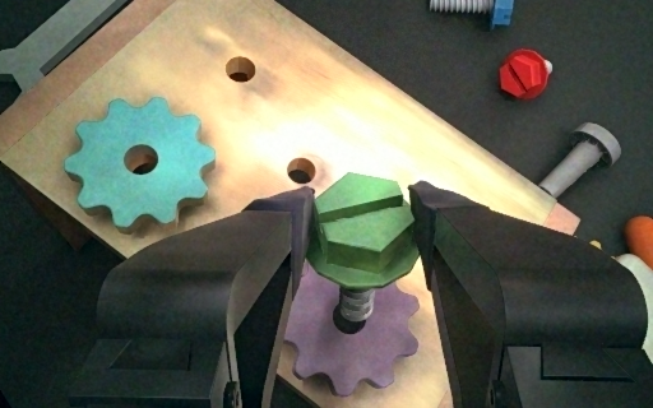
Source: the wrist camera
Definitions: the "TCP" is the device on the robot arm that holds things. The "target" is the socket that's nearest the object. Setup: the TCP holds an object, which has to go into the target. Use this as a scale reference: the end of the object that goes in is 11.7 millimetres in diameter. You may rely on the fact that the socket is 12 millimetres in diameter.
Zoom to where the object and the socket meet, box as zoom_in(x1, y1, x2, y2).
zoom_in(290, 210, 420, 340)
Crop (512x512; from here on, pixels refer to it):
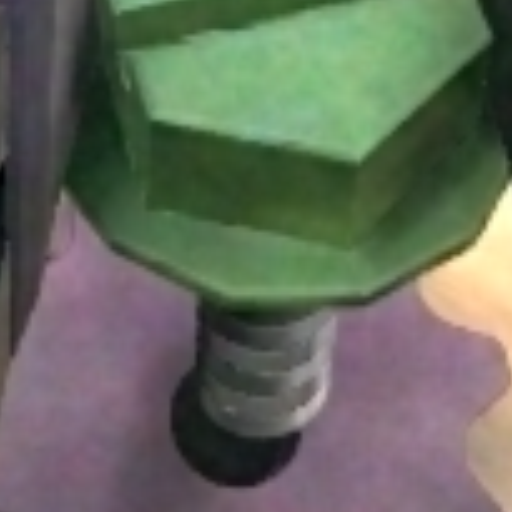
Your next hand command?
Swing the object's back end 9° right and 17° down in the image, pivoting on its leading end. Shift the object 1 mm left and 2 mm down in the image. Then slide it straight in.
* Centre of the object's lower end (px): [255, 386]
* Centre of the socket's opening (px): [236, 419]
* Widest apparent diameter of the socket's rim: 136 px
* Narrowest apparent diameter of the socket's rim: 129 px
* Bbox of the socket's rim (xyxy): [171, 353, 301, 487]
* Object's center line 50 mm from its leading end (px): [279, 62]
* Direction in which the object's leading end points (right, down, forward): [0.01, 0.60, 0.80]
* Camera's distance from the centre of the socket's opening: 20.6 cm
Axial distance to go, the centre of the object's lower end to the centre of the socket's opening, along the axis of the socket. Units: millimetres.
Can't tell exactly when looking along the axis: about 0 to 11 mm. A look from the side would settle it.
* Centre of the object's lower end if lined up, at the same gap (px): [245, 412]
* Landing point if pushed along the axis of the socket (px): [246, 394]
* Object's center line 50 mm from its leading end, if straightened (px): [410, 256]
